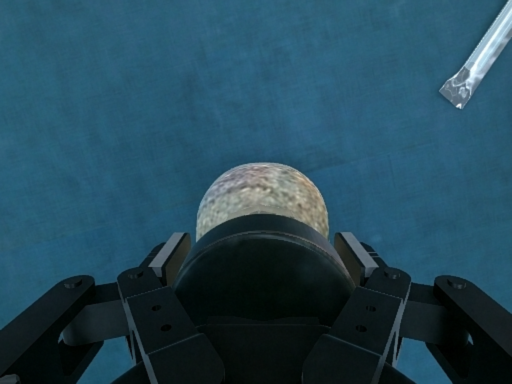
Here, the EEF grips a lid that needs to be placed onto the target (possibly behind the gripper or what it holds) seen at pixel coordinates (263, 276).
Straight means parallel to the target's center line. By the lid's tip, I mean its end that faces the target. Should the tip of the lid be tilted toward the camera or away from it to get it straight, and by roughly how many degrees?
Away from the camera, 7°
